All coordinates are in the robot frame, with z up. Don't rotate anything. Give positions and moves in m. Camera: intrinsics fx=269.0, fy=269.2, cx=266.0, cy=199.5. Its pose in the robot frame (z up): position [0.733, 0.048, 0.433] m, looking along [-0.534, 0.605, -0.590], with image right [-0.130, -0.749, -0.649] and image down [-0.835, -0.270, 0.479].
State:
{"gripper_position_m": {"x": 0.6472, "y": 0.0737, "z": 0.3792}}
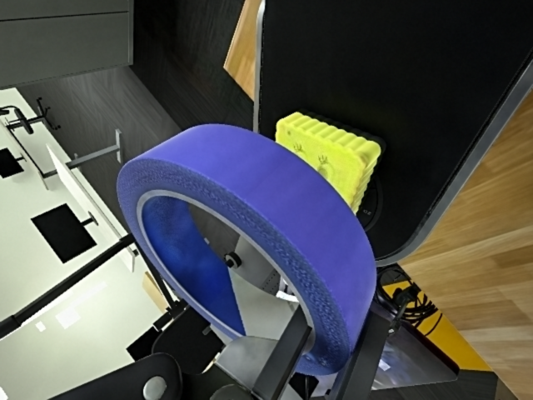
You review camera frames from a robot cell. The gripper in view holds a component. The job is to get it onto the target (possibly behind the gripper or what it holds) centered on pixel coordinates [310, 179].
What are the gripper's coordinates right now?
{"x": 0.6472, "y": 0.0737, "z": 0.3792}

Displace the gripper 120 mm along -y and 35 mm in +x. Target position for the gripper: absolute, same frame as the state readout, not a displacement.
{"x": 0.6822, "y": -0.0463, "z": 0.3792}

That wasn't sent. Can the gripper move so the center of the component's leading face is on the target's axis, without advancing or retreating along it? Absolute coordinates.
{"x": 0.6532, "y": 0.0747, "z": 0.3792}
